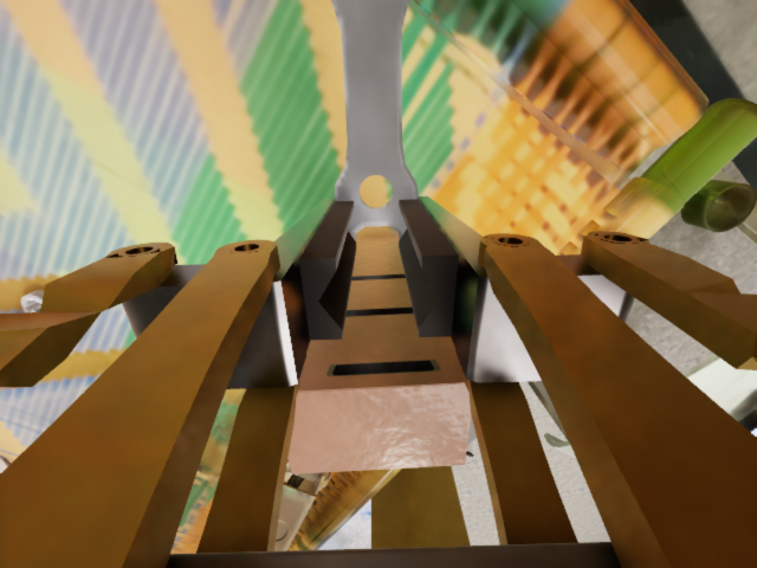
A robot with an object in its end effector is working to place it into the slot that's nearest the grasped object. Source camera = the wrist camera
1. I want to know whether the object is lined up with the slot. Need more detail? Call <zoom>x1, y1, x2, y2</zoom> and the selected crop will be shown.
<zoom>130, 0, 560, 430</zoom>
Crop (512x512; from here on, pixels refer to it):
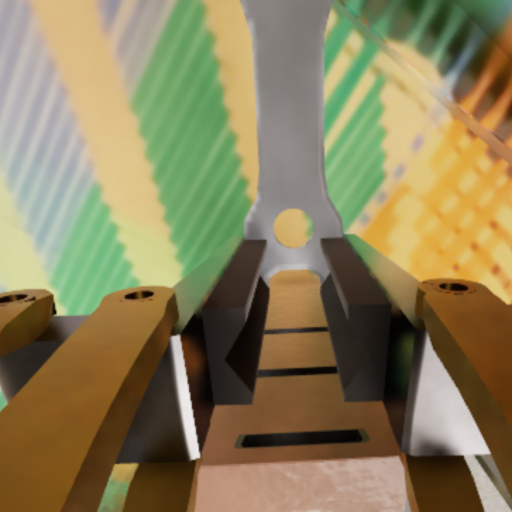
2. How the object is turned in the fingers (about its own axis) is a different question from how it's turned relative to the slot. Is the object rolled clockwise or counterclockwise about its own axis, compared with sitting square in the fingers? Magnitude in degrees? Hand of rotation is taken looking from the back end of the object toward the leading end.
clockwise, 0.7 degrees
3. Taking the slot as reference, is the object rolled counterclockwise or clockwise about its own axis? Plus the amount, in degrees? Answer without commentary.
clockwise, 1.6 degrees
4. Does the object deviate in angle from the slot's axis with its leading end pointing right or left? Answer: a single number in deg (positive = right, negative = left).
-0.8
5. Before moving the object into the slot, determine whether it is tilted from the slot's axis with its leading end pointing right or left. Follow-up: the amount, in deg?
left, 0.8 degrees
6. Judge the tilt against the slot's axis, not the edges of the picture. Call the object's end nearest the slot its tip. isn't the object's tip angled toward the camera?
no
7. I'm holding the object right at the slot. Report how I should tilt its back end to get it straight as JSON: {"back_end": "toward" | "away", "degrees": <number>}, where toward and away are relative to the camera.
{"back_end": "away", "degrees": 4.4}
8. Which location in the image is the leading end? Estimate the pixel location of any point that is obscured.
(295,296)
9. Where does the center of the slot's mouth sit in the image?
(297,371)
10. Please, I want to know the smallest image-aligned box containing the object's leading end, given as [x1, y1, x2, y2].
[256, 294, 335, 298]
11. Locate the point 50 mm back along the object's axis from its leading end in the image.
(290,142)
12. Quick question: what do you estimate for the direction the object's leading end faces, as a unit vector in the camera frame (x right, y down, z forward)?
[0.03, 0.86, 0.50]
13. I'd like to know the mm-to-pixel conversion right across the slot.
2.5
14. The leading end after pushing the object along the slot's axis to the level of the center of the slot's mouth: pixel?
(298,371)
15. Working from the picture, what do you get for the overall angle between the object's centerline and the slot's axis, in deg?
4.4 degrees
